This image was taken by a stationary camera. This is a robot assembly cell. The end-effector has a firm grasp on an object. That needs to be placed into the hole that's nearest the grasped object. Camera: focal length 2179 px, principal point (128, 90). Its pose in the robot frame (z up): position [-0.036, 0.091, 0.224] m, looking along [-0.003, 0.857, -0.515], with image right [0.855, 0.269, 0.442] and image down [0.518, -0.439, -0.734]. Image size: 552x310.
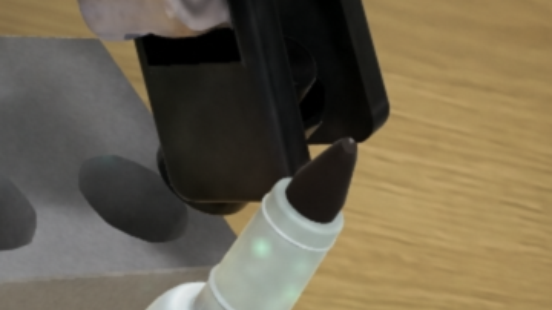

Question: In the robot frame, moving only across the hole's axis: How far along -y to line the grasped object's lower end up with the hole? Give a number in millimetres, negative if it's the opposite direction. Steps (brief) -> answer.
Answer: Move right ≈ -7.0 mm, along [1.00, -0.04, 0.00]
Move farther from the camera ≈ -1.7 mm, along [0.04, 1.00, 0.00]
y: -7.0 × -0.04 + -1.7 × 1.0 = -1.4 mm
=> 1.4

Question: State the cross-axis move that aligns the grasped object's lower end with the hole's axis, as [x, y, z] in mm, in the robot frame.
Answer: [-7.1, -1.4, 0.0]

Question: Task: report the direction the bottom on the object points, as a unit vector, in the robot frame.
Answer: [-0.04, 0.19, -0.98]

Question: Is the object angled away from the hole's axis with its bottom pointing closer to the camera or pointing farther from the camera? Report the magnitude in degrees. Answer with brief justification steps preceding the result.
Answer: If it were straight, the object would be seen about 58° from end-on
It's seen about 48° from end-on
Its top leans 58 - 48 = 10° closer to the camera, so its bottom points farther from the camera
=> farther, 10°

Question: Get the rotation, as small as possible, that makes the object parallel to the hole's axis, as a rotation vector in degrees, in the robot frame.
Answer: [-11, -2, 0]

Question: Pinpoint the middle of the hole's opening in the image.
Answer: (133, 198)

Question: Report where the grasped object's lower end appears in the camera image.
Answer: (203, 173)

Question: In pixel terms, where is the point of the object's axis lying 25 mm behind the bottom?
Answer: (279, 70)

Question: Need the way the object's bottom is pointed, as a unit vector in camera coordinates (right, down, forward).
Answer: [-0.42, 0.62, 0.66]

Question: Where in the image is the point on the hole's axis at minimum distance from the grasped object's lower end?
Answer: (161, 153)

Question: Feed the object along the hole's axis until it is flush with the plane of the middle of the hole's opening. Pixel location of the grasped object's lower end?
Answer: (175, 217)

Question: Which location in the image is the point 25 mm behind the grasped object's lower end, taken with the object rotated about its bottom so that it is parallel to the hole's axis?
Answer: (282, 51)
